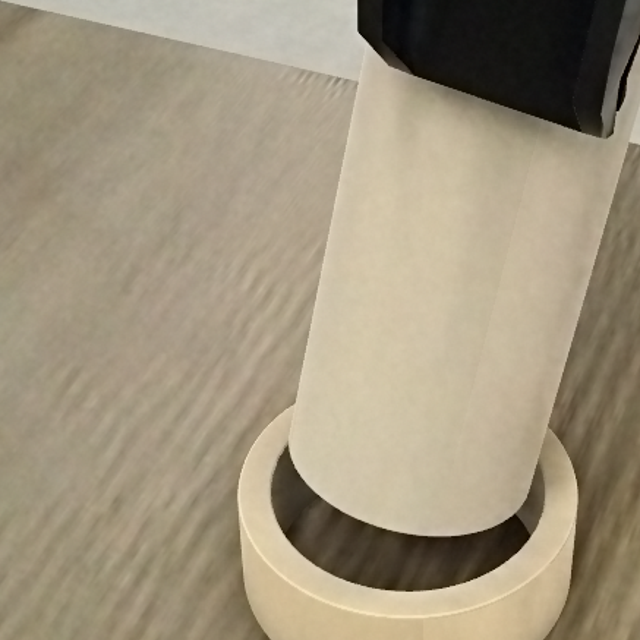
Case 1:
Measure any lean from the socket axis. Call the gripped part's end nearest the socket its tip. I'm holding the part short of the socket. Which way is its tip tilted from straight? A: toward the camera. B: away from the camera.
A

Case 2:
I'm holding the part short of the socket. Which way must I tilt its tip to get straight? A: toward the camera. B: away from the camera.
B

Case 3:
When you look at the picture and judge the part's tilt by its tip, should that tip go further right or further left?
The tip should go further right.

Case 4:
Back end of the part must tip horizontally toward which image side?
Left
